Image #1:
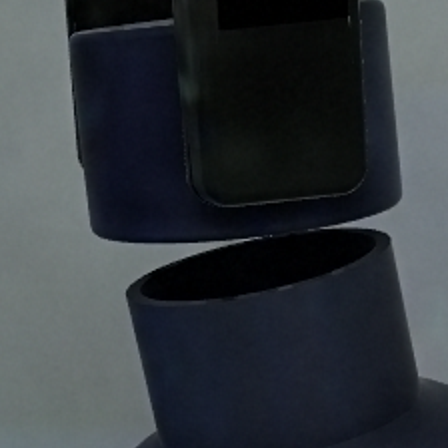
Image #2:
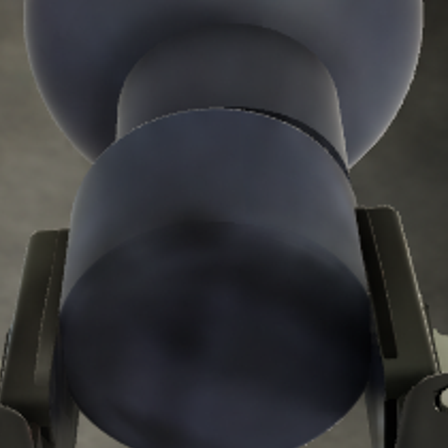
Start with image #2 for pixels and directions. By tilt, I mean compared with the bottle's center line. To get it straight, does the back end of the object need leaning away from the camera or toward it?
Away from the camera

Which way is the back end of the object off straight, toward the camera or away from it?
Toward the camera, by 6.2°.

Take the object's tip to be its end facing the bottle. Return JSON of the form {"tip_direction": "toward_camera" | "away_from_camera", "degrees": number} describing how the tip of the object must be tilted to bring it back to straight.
{"tip_direction": "toward_camera", "degrees": 6.2}

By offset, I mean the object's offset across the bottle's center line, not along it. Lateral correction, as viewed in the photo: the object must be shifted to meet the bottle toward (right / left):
Right

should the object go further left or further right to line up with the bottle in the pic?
further right

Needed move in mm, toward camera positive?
-1 mm
